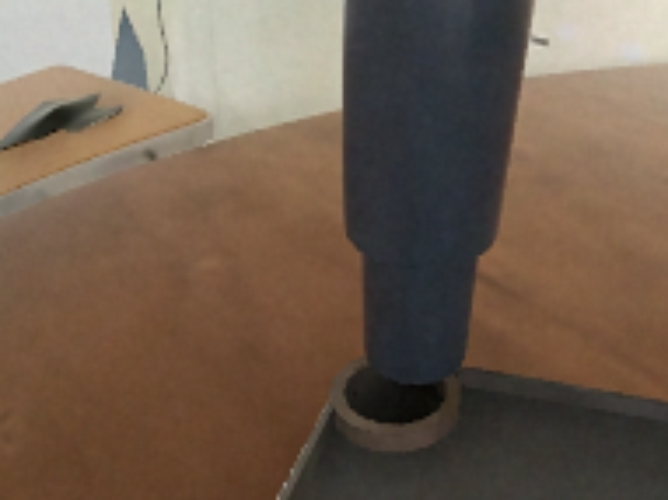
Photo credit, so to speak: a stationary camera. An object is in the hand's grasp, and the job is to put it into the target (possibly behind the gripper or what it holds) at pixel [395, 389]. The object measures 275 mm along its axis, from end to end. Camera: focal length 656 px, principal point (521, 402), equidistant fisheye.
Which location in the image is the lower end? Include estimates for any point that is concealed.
(415, 345)
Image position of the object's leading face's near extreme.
(415, 384)
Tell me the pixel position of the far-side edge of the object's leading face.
(415, 311)
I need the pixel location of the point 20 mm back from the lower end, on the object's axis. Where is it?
(422, 205)
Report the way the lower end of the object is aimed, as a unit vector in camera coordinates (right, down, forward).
[-0.14, 0.65, 0.75]
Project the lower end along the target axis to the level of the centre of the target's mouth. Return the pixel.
(414, 386)
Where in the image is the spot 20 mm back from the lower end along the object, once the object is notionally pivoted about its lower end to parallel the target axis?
(420, 192)
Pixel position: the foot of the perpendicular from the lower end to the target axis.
(394, 348)
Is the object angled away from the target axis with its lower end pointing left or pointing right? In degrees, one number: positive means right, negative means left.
-1
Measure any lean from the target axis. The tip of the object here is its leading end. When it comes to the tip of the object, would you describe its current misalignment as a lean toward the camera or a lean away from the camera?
Away
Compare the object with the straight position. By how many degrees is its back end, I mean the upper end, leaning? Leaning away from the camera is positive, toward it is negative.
-8°
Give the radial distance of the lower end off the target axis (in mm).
2.6
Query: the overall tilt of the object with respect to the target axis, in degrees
8
